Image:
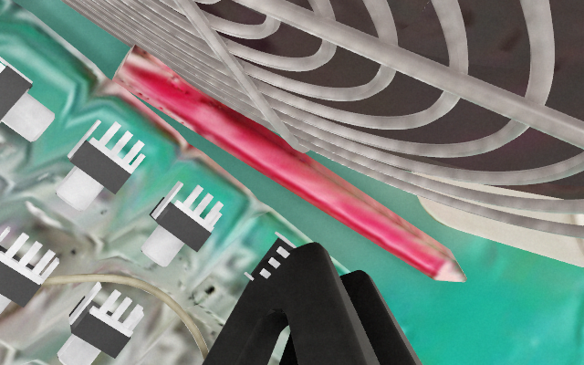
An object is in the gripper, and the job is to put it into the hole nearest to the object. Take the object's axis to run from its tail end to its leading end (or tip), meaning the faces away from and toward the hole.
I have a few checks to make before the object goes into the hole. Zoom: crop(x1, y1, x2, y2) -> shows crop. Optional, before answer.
crop(150, 85, 430, 365)
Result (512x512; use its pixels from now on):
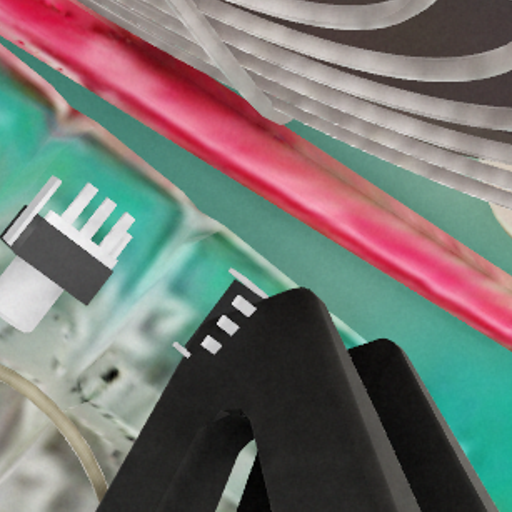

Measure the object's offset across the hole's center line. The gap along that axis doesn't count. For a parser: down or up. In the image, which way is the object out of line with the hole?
up

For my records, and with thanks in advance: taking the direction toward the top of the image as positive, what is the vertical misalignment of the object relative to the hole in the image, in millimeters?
+2.8 mm

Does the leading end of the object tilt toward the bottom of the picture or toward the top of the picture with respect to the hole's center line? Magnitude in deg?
Up, 10°

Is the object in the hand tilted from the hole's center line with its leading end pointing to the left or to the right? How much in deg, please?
Left, 10°

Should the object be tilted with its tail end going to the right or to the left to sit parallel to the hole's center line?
Left

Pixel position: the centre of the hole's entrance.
(199, 342)

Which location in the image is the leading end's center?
(221, 321)

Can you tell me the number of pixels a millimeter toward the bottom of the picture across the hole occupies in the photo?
8.3

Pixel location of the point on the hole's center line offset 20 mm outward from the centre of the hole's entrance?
(269, 397)

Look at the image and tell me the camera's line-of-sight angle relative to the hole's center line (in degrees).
26°

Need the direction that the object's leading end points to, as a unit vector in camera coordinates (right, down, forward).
[-0.56, -0.29, 0.78]

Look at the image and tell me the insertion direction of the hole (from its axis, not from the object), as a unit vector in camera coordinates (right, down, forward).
[-0.40, -0.13, 0.91]

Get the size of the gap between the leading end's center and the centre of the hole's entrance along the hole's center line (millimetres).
2.2 mm

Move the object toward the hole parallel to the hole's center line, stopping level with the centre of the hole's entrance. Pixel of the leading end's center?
(214, 316)
